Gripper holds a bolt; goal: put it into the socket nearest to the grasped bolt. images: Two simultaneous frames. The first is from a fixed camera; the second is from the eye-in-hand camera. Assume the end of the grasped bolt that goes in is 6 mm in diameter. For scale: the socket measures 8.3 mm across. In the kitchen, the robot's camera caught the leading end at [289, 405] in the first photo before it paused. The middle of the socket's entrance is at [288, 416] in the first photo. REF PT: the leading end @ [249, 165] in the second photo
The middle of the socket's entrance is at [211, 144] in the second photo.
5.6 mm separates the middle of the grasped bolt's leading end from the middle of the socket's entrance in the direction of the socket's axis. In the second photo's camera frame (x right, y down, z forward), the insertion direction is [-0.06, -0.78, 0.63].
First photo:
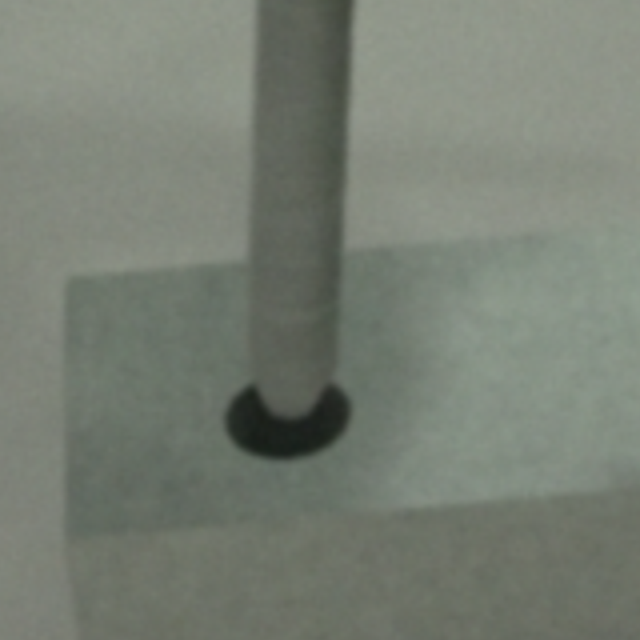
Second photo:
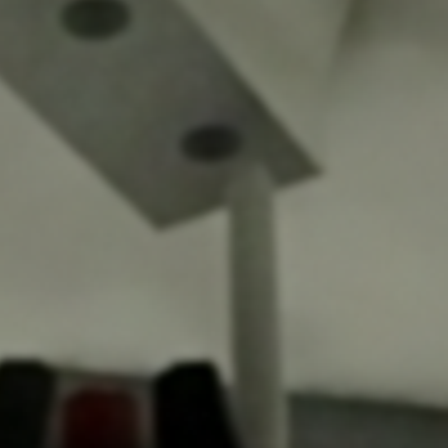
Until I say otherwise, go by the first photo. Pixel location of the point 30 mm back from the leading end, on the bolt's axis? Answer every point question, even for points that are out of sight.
[303, 45]

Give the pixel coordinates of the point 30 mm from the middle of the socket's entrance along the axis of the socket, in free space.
[236, 63]

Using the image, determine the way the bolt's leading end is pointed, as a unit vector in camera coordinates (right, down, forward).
[-0.03, 0.75, 0.66]

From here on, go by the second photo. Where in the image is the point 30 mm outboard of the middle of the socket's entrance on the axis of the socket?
[229, 349]

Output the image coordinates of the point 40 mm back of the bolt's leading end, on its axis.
[258, 433]

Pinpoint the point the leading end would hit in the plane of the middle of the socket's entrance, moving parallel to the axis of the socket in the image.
[245, 128]

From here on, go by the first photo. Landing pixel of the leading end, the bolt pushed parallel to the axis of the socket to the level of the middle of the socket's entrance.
[298, 469]

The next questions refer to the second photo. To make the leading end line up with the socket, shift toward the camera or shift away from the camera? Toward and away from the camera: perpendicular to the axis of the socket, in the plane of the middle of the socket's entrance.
Away

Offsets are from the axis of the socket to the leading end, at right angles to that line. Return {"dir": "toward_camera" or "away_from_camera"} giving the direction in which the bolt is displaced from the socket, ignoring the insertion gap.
{"dir": "toward_camera"}

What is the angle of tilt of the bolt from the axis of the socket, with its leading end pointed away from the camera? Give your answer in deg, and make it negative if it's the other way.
+7

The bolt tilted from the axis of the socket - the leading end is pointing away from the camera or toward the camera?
Away

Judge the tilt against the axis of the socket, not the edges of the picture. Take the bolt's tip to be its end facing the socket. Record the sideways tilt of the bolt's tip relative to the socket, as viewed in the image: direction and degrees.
Right, 3°

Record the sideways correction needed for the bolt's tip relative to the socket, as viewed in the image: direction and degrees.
Left, 3°

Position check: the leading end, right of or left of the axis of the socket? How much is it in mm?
Right, 4.5 mm

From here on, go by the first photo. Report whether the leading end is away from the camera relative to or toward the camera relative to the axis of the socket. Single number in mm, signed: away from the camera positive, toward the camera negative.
-5.2
